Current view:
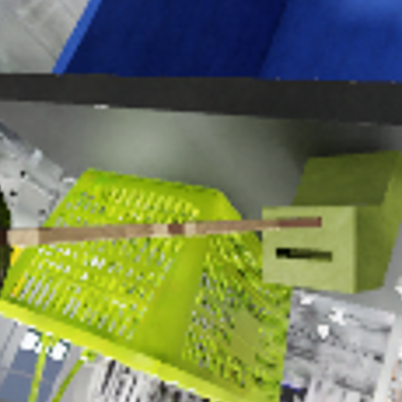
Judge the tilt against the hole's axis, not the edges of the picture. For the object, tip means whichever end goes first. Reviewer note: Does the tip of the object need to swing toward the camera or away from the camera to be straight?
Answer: The tip needs to swing 2° toward the camera.
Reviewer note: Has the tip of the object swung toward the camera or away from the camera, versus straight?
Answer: The tip has swung 2° away from the camera.
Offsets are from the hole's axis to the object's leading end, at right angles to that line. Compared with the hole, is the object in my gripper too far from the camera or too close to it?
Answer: It's too far from the camera.
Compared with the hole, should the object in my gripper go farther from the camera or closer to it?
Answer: It should go closer to the camera.
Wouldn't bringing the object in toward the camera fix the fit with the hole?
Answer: Yes
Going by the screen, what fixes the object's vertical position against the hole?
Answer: Bring it lower
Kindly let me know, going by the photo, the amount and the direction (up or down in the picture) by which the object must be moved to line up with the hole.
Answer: Down, 21.5 mm
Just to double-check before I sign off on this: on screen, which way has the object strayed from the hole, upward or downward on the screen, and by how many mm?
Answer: Upward, 21.5 mm
